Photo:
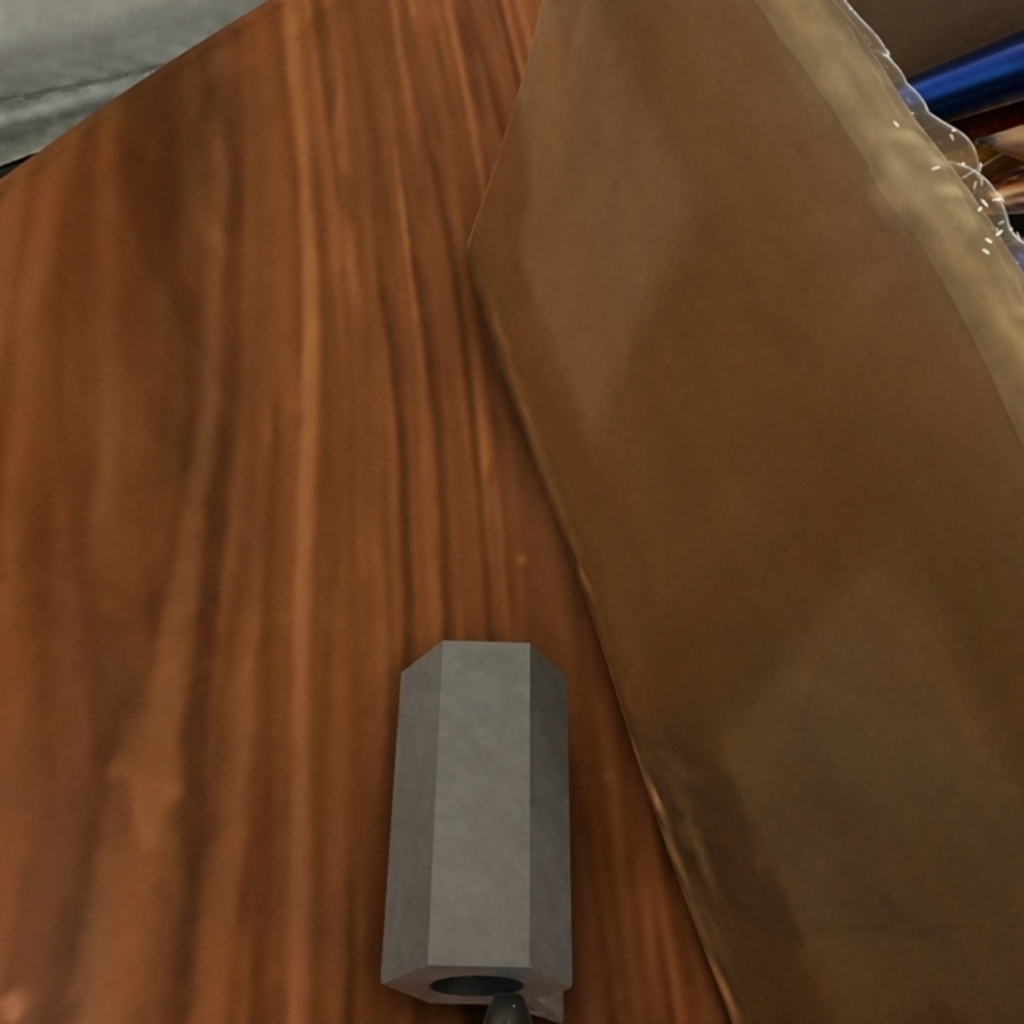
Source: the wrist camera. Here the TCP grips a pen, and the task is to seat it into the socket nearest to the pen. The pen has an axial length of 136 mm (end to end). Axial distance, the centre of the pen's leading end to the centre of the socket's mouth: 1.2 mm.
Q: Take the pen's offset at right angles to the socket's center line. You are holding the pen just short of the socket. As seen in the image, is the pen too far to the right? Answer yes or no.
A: Yes
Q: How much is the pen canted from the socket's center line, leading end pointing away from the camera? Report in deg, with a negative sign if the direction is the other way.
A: -14
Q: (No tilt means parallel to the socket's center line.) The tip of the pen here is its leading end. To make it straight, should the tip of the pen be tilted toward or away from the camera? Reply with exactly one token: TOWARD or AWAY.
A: AWAY
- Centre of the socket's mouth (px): (476, 986)
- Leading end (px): (508, 993)
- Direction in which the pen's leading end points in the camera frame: [0.01, -0.94, 0.35]
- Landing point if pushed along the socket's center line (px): (508, 983)
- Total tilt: 14°
